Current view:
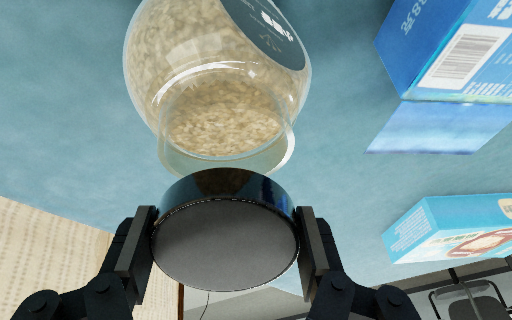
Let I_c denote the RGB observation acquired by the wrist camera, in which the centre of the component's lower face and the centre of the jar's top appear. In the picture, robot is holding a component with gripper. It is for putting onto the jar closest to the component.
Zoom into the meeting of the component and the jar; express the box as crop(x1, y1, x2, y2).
crop(40, 0, 330, 290)
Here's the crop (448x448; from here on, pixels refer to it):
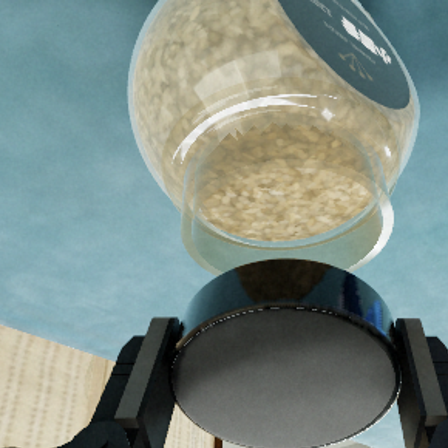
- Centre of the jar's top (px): (289, 235)
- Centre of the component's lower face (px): (289, 340)
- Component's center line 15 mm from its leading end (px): (287, 378)
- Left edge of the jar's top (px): (181, 243)
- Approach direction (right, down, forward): [-0.12, -0.81, 0.57]
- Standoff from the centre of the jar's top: 20.0 mm
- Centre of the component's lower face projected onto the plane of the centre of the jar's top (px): (285, 285)
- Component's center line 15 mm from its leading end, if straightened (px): (292, 386)

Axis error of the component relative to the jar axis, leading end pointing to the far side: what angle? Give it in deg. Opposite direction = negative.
17.8

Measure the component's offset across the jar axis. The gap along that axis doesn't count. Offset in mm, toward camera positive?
-28.1 mm
